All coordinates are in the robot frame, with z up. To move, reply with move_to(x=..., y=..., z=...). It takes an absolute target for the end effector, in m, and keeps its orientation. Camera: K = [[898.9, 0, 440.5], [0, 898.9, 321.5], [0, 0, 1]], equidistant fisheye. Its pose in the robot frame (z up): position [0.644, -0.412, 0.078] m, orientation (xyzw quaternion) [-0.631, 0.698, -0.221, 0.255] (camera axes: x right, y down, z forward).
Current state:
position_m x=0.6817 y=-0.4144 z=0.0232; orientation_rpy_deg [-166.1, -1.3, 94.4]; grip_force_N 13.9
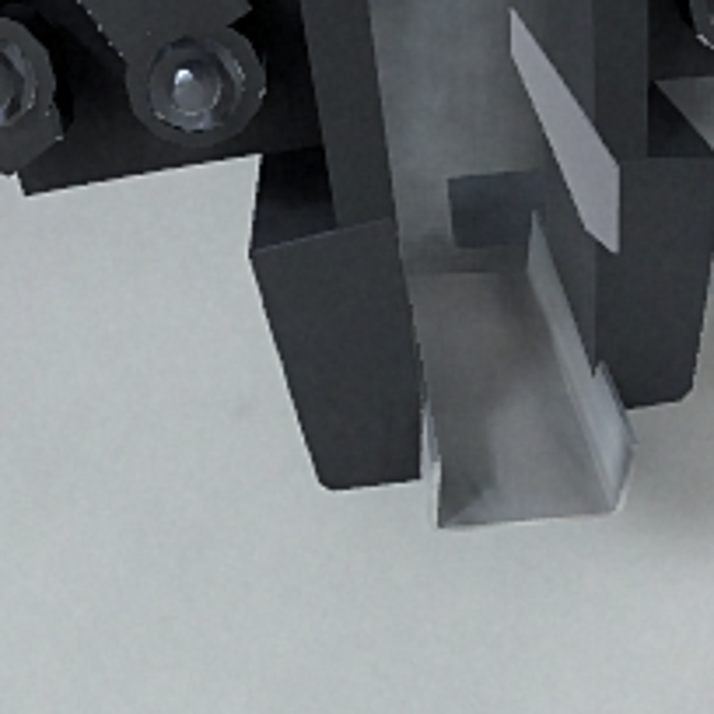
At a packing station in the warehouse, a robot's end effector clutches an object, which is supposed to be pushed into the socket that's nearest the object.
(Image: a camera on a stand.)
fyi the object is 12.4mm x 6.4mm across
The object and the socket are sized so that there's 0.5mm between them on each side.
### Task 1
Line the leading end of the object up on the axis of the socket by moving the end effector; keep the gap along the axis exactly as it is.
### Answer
move_to(x=0.6817, y=-0.4204, z=0.0233)
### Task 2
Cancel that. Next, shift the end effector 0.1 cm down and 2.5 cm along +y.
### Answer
move_to(x=0.6817, y=-0.3894, z=0.0222)
